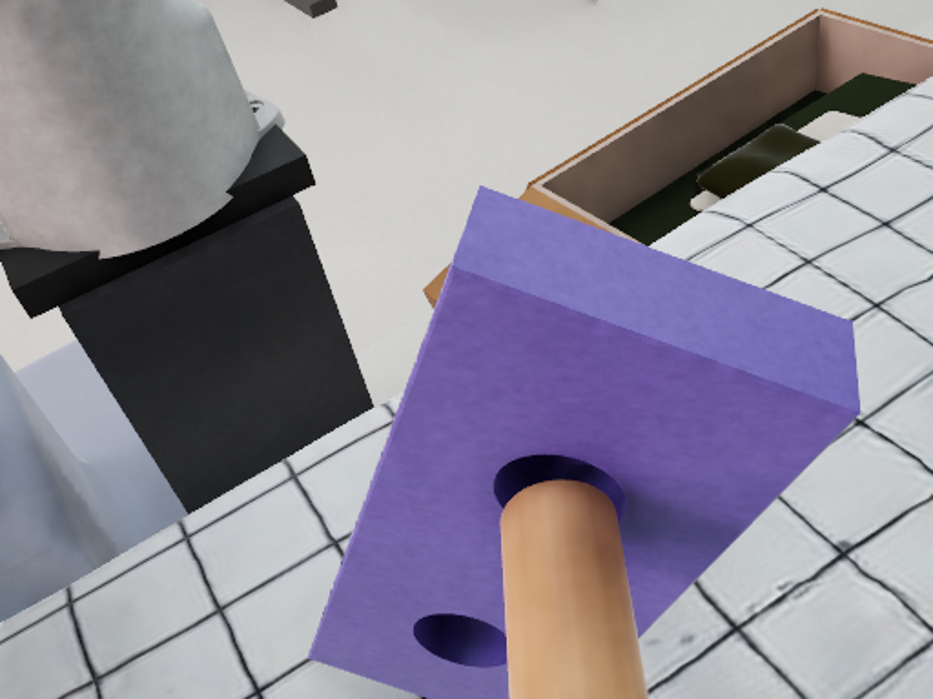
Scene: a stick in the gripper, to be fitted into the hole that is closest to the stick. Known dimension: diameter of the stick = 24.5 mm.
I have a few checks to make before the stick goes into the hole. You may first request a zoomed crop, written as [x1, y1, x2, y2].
[420, 349, 770, 699]
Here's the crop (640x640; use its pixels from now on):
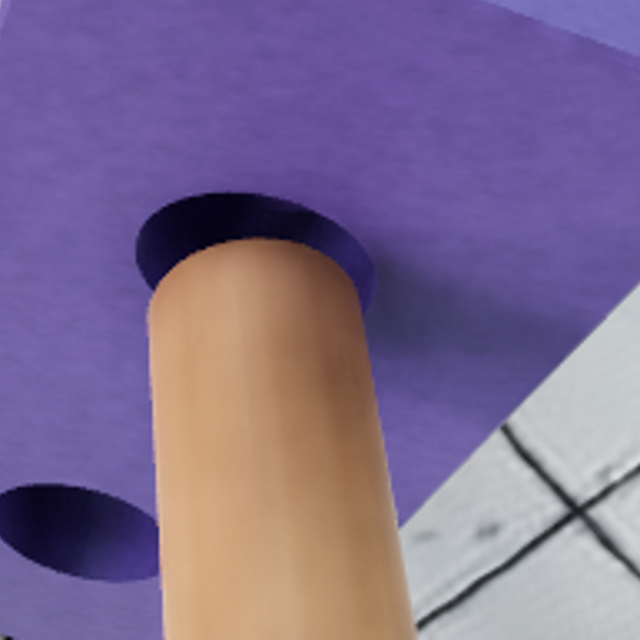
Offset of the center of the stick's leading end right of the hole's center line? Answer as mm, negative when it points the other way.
0.6
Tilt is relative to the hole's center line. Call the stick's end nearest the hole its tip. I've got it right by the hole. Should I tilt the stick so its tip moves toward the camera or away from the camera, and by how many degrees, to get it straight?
Tip toward the camera, 7°
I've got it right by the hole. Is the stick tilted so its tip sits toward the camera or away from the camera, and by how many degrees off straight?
Tip away from the camera, 7°
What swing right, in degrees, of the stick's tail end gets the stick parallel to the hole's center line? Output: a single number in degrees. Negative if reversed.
-13
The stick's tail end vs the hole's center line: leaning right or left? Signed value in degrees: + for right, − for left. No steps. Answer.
13
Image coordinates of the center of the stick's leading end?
(252, 305)
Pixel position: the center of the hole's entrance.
(254, 269)
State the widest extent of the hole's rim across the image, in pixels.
244
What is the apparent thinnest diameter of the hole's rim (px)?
142
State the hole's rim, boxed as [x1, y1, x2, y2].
[134, 192, 376, 340]
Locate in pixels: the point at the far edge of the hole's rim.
(242, 336)
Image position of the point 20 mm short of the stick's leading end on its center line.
(268, 450)
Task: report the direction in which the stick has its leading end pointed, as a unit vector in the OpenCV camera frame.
[-0.01, -0.64, 0.77]
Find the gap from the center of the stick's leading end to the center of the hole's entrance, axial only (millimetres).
5.2
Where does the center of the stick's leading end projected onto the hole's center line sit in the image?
(247, 305)
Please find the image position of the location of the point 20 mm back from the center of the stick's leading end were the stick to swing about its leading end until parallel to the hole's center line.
(225, 457)
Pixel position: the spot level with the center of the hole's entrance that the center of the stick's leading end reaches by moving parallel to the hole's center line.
(259, 269)
